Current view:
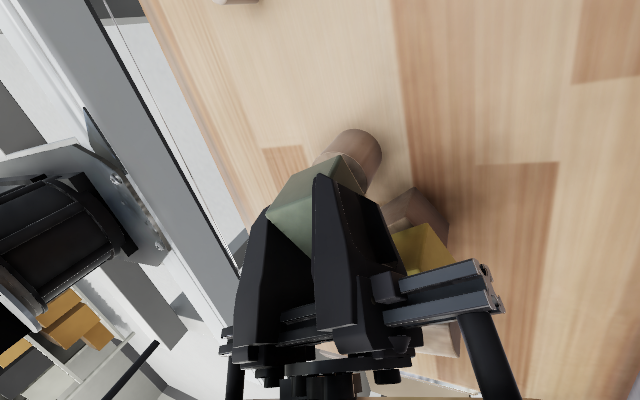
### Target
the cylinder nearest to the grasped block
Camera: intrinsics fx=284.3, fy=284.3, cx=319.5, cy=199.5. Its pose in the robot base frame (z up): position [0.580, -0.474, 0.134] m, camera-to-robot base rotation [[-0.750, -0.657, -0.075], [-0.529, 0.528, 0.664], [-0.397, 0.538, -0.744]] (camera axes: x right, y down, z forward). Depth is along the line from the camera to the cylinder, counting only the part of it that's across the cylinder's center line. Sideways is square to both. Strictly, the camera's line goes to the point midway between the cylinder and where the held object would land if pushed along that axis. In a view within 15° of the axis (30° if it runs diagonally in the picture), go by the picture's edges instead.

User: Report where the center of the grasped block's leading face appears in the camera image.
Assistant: (330, 190)
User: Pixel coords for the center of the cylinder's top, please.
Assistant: (337, 180)
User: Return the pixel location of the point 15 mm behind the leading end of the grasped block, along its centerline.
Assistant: (321, 212)
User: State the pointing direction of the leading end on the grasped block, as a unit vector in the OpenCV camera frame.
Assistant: [0.27, -0.60, 0.76]
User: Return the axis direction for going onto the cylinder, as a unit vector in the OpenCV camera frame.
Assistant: [0.40, -0.54, 0.74]
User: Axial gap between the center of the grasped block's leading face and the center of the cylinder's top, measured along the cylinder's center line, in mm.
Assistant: 9.2 mm
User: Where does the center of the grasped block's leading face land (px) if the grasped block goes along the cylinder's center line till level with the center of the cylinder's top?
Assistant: (337, 180)
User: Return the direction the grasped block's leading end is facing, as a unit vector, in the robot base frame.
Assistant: [0.13, 0.05, -0.99]
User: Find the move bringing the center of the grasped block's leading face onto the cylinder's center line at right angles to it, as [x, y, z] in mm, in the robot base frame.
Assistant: [0.1, 0.3, 0.0]
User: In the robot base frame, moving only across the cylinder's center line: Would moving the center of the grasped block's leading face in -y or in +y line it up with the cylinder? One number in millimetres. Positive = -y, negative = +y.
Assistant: -0.3
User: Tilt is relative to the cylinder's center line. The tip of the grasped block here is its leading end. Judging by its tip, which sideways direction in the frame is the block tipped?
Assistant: Left
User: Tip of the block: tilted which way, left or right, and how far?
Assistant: 8° to the left
